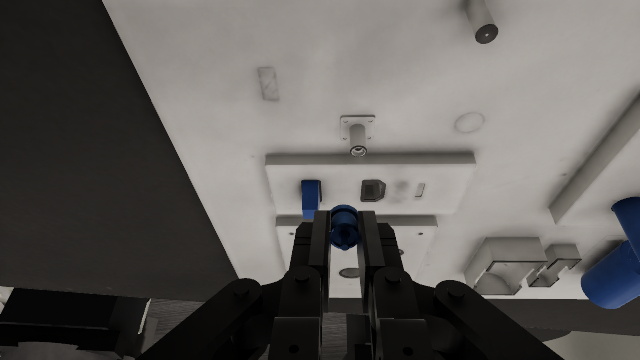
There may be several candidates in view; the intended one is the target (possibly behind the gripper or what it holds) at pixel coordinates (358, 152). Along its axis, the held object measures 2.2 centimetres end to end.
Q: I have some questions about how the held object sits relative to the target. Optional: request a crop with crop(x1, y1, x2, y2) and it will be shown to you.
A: crop(200, 80, 400, 280)
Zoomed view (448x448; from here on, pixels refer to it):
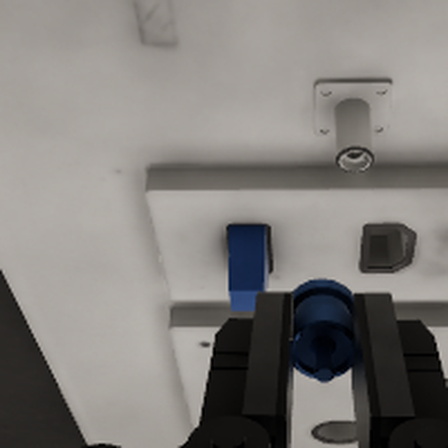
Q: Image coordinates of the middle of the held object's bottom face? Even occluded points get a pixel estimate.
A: (321,308)
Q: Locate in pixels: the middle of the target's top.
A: (355,161)
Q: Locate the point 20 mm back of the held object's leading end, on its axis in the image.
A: (323,367)
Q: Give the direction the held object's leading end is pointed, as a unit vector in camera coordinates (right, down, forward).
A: [0.04, -0.45, 0.89]
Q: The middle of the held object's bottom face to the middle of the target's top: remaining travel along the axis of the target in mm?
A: 34.6 mm
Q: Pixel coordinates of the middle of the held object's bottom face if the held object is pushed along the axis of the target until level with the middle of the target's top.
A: (318,176)
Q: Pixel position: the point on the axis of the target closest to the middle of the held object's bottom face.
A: (362,294)
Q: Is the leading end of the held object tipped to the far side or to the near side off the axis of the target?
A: far side
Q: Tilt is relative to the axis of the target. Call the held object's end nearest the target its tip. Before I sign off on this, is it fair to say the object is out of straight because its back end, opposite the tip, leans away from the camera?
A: No
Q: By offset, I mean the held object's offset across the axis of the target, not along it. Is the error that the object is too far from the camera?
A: Yes
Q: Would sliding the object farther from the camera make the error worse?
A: Yes
